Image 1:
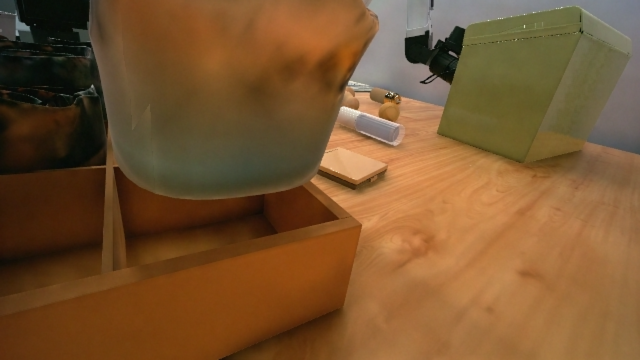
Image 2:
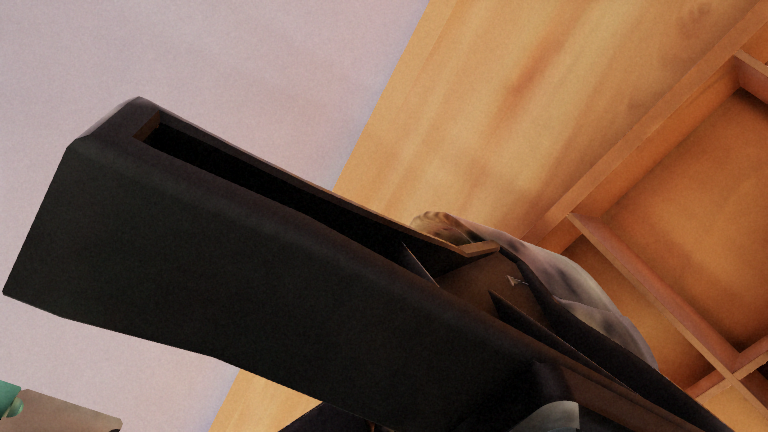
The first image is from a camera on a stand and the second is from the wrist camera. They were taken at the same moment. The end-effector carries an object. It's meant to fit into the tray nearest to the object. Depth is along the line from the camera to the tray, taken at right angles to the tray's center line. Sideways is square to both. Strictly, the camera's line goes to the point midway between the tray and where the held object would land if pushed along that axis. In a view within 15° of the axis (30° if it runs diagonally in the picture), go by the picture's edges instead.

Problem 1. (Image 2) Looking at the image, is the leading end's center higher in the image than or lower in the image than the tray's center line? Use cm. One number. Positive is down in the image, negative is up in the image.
0.0
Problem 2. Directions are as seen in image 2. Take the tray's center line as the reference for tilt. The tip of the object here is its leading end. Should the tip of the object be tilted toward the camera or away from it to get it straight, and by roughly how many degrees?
Away from the camera, 4°
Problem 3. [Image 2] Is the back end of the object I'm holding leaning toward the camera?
No.
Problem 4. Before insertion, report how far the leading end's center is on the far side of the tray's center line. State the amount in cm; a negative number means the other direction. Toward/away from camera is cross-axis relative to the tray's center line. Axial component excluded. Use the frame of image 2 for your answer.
0.0
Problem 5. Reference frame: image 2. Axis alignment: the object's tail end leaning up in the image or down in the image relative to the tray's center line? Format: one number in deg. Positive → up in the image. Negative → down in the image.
16
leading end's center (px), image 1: (220, 133)
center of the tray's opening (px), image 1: (219, 191)
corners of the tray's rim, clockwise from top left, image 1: (112, 165), (267, 154), (340, 220), (111, 273)
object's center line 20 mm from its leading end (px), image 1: (224, 89)
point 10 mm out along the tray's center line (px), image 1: (219, 171)
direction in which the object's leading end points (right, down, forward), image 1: [-0.29, 0.75, 0.60]
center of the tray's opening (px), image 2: (562, 351)
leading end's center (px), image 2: (536, 363)
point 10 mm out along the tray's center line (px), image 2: (554, 355)
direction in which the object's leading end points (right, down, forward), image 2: [0.75, 0.24, 0.61]
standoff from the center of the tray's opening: 2.8 cm
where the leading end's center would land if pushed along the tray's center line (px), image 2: (561, 351)
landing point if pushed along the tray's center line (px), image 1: (220, 191)
